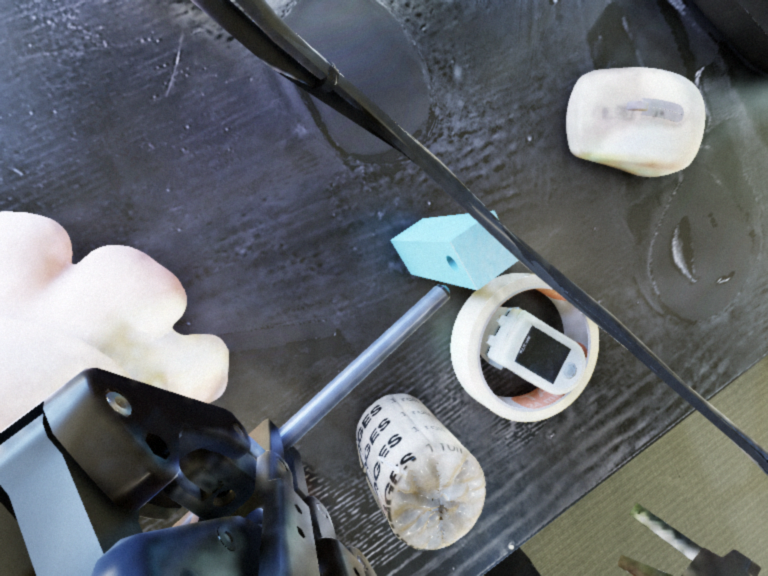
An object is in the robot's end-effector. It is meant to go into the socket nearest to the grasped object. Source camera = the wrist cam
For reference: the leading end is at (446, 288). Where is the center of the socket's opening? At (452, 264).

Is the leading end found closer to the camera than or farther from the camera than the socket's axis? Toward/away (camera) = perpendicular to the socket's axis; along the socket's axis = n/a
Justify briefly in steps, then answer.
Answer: Leading end at (446, 288), socket at (452, 264)
Gap along the axis ≈ 8.0 mm
Pushed straight in, it lands at (460, 278)
Its miss has a component of 1.6 px farther from the camera
Scale that way ≈ 0.73 px/mm
Offset = 1.6 / 0.73 = 2.2 mm
=> Farther

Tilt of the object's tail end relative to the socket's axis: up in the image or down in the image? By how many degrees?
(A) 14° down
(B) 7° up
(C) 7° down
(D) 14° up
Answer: C

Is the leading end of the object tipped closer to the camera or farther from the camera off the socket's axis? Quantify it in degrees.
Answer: Farther, 6°
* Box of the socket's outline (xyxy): [446, 255, 459, 272]
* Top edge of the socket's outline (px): (446, 255)
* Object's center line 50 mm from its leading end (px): (365, 363)
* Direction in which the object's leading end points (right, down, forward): [0.72, -0.63, 0.29]
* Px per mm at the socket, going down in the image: 2.2
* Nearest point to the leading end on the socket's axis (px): (438, 274)
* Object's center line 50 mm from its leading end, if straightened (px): (355, 353)
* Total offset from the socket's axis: 7.6 mm
